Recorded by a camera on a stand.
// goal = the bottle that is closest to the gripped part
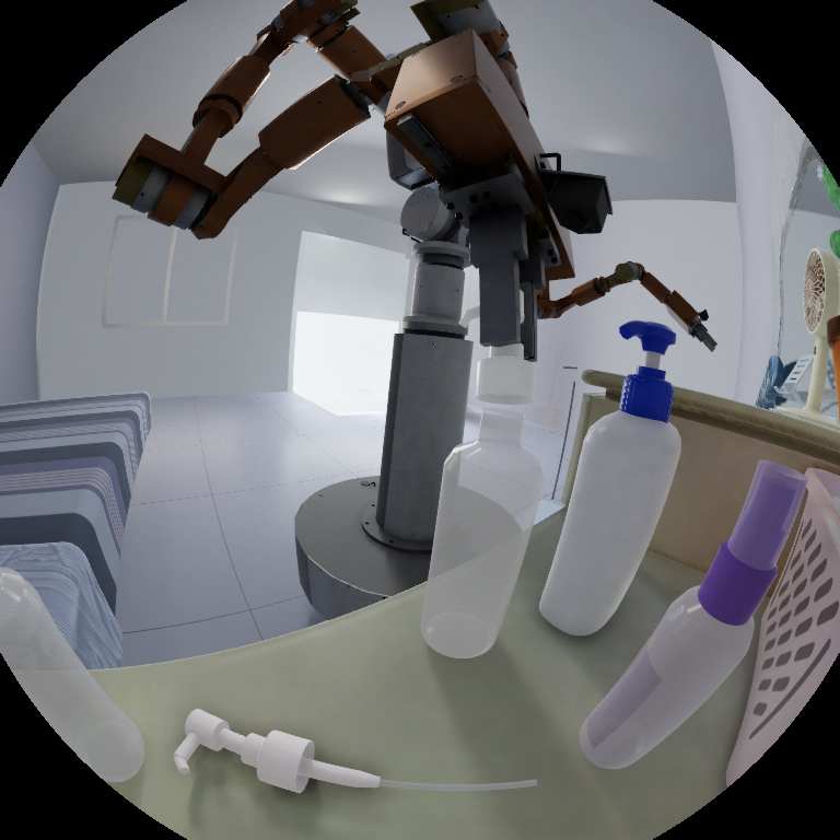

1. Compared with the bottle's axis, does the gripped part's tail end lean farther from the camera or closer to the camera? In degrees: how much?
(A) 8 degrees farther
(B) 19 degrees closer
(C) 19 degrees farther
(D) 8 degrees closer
C
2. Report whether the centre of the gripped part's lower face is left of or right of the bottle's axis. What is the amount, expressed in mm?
Left, 0.3 mm
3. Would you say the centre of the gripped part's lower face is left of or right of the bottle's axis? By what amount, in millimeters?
Left, 0.3 mm
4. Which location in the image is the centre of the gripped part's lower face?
(505, 400)
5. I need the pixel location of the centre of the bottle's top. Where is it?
(499, 442)
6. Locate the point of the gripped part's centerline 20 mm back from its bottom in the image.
(505, 355)
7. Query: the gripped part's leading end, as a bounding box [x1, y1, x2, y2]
[475, 394, 534, 405]
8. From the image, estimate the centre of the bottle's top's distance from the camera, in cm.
14.5 cm
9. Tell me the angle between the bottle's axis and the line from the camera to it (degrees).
75 degrees
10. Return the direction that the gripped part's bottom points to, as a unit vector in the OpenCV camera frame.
[-0.06, 0.99, -0.13]
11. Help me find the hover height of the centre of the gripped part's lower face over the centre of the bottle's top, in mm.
18.6 mm
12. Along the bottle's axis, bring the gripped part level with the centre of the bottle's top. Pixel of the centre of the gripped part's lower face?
(498, 442)
